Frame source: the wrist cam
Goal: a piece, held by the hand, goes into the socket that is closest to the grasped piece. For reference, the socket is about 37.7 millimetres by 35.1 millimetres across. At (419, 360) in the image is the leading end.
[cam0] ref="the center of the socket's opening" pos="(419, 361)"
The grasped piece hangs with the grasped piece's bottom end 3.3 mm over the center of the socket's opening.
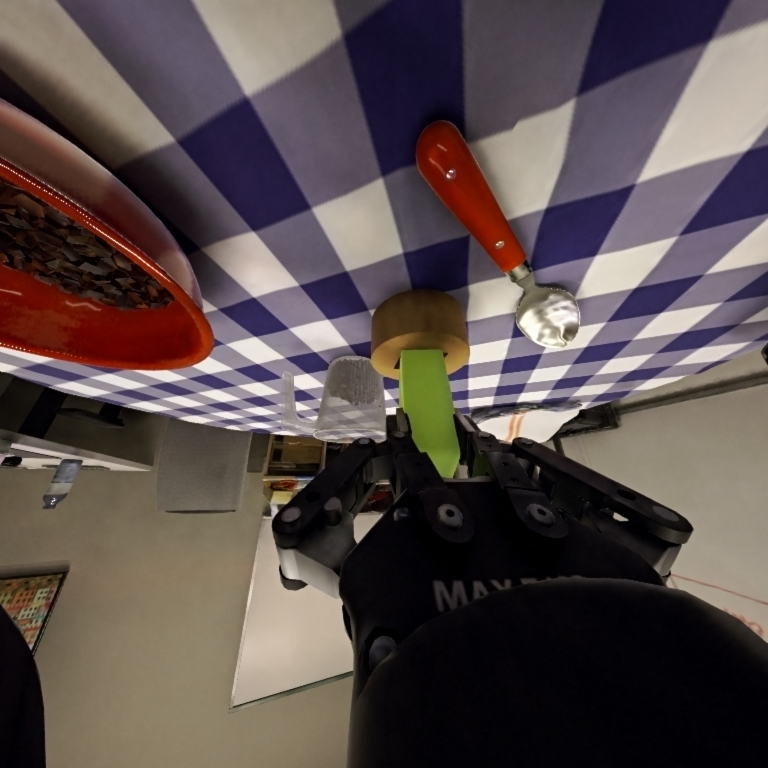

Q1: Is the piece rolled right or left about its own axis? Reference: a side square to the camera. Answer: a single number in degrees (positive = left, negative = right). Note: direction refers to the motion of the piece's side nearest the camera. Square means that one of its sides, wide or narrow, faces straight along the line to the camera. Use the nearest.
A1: -12
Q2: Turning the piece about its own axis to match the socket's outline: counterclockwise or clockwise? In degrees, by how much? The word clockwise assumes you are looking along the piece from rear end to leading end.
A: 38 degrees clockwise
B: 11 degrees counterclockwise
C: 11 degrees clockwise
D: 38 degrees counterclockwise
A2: C
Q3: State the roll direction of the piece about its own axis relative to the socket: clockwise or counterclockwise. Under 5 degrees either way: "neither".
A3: counterclockwise
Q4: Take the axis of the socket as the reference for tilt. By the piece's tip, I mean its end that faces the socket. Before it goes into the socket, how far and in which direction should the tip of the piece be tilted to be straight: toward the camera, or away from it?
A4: 11° toward the camera
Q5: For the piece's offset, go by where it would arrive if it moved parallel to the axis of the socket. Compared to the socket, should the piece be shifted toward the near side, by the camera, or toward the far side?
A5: Toward the far side, 7.2 mm.
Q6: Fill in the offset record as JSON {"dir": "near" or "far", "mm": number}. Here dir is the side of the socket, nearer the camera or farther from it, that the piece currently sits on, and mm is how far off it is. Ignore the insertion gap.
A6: {"dir": "near", "mm": 7.2}
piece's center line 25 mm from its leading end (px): (422, 385)
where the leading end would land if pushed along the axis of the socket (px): (419, 357)
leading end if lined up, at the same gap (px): (419, 364)
